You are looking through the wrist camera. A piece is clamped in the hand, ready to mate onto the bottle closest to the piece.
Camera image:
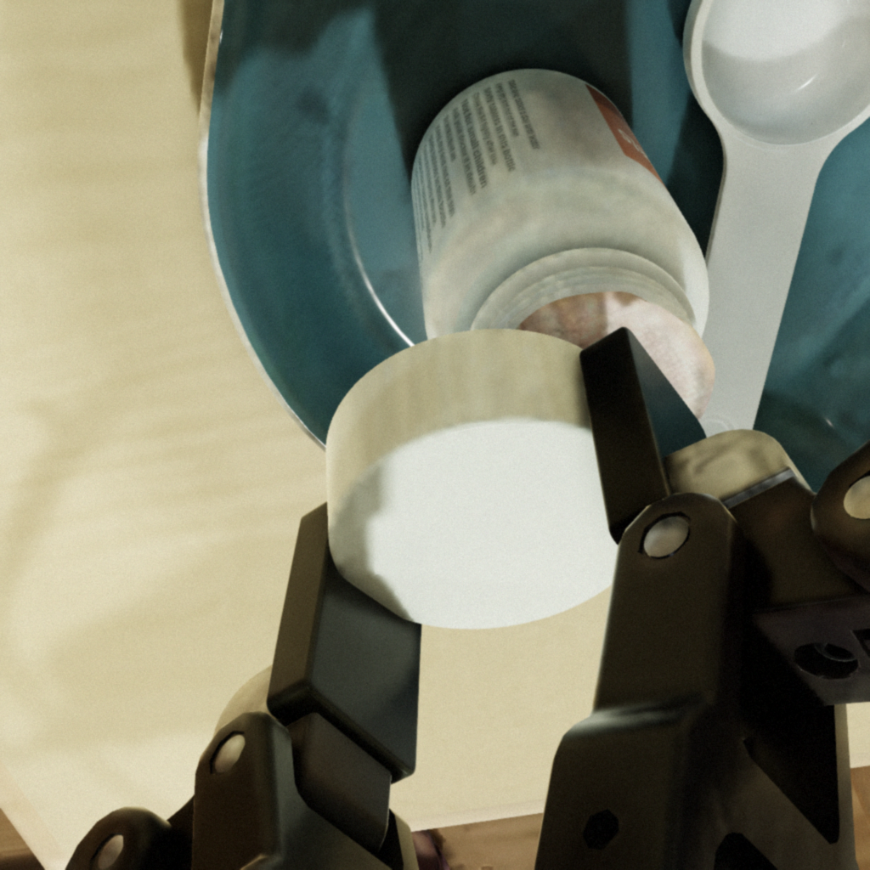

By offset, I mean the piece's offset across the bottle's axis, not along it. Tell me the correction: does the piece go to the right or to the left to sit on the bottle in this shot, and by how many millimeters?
To the right, 18.5 millimeters
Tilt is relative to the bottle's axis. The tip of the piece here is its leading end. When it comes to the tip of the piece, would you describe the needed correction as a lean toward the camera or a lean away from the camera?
Away
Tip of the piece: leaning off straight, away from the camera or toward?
Toward
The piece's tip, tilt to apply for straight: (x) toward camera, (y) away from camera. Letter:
y
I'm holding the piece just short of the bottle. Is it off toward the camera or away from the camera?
It's off toward the camera.
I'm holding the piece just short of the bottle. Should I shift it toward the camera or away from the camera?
I should shift it away from the camera.
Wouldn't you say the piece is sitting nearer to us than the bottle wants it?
Yes
